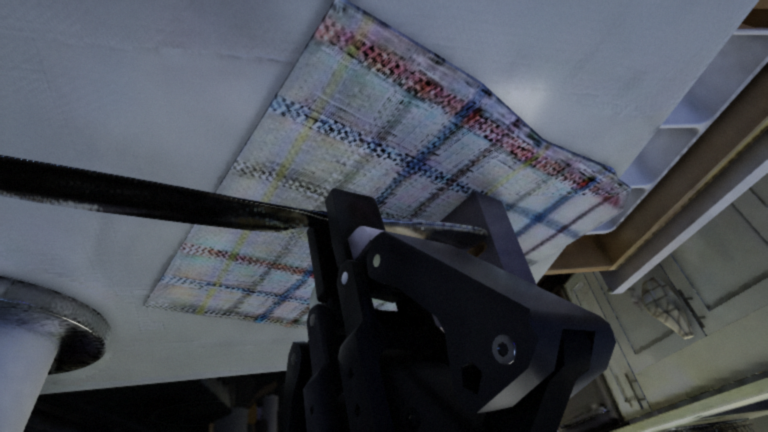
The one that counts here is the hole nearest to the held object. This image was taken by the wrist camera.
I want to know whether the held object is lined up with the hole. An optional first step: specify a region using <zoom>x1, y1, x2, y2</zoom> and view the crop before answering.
<zoom>390, 160, 560, 330</zoom>
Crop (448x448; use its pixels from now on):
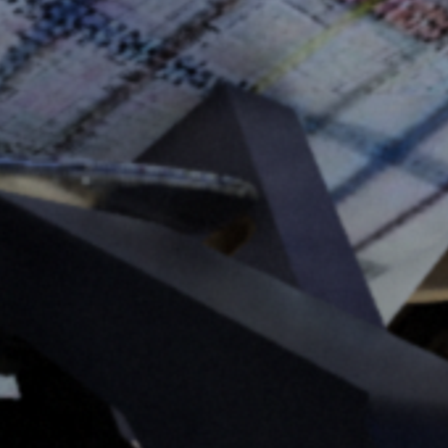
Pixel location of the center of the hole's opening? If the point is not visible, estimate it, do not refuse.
(215, 249)
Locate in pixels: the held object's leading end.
(239, 212)
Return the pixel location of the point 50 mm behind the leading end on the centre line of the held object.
(77, 187)
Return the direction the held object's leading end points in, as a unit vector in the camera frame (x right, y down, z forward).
[0.78, 0.13, 0.62]
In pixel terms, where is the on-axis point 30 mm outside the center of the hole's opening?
(115, 218)
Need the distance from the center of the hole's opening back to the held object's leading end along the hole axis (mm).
1.9 mm
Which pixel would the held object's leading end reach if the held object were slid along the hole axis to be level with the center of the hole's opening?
(245, 214)
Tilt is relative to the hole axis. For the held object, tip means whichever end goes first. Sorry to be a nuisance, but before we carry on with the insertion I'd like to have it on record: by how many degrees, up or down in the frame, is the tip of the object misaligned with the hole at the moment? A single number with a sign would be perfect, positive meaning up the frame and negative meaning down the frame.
+7°
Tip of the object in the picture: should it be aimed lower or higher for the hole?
lower
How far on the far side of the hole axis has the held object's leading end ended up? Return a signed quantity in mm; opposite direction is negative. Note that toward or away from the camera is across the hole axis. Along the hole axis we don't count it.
-5.4
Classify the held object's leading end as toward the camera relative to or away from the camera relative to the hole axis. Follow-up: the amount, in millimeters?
Toward, 5.4 mm
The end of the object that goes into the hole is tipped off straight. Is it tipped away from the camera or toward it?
away
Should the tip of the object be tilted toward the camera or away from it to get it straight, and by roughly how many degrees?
Toward the camera, 8°
